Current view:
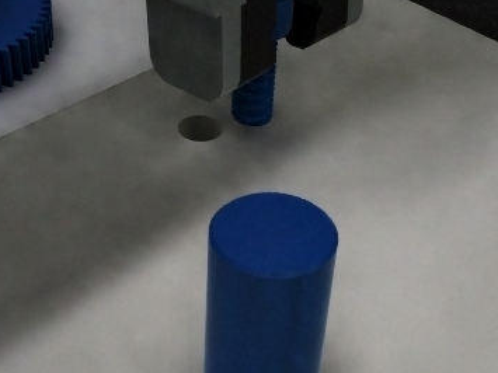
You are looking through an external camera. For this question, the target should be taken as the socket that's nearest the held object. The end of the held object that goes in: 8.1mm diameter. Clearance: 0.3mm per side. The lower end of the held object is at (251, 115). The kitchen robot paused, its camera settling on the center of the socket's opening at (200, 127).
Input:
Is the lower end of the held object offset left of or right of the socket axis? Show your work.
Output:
Bottom at (251, 115), socket at (200, 127)
Gap along the axis ≈ 2.9 mm
Pushed straight in, it lands at (250, 127)
Its miss has a component of 50.3 px right
Scale that way ≈ 5.0 px/mm
Offset = 50.3 / 5.0 = 10.1 mm
So: Right
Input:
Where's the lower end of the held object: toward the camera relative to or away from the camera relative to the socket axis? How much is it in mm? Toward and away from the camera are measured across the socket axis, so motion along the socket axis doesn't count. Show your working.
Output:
Bottom at (251, 115), socket at (200, 127)
Gap along the axis ≈ 2.9 mm
Pushed straight in, it lands at (250, 127)
Its miss has a component of 2.9 px away from the camera
Scale that way ≈ 2.88 px/mm
Offset = 2.9 / 2.88 = 1.0 mm
So: Away, 1.0 mm
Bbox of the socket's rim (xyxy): [178, 115, 222, 140]
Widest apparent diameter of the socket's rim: 45 px
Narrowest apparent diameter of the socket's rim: 25 px
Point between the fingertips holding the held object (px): (260, 57)
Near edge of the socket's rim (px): (199, 140)
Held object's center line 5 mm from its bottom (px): (252, 93)
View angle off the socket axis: 55°
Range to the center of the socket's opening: 20.5 cm
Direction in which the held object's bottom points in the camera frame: [-0.06, 0.79, 0.61]
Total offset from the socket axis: 10.1 mm
